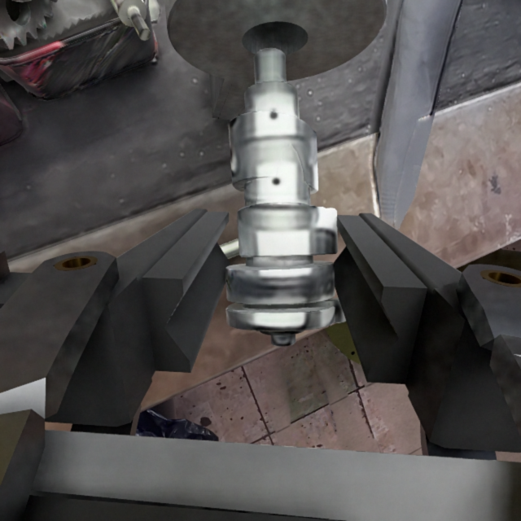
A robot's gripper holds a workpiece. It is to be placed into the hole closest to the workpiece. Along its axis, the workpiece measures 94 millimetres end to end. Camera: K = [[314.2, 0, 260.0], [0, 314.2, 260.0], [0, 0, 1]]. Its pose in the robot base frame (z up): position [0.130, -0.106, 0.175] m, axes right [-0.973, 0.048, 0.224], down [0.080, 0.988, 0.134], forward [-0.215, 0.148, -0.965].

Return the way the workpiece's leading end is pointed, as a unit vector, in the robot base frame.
[-0.02, -1.00, -0.07]
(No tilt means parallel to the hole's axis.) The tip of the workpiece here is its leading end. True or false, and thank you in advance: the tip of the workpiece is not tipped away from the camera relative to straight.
False
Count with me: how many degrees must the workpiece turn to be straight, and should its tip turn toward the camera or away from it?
4 degrees, toward the camera.
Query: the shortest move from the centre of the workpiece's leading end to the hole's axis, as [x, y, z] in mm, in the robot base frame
[-0.2, 0.0, 5.8]
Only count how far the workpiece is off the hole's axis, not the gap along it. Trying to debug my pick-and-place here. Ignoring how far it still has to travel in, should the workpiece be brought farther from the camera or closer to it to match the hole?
Closer
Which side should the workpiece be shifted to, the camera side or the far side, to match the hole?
The camera side, 5.5 mm.
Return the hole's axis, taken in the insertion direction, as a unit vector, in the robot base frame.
[0.00, -1.00, 0.00]
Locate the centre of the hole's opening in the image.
(275, 40)
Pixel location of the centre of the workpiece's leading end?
(269, 56)
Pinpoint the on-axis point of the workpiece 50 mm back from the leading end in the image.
(275, 215)
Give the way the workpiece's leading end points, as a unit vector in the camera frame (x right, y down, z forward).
[-0.04, -1.00, -0.07]
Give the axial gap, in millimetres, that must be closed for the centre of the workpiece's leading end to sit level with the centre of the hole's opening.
1.6 mm
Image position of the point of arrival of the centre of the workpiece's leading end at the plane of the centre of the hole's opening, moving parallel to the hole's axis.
(269, 50)
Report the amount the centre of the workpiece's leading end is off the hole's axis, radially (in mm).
5.8 mm
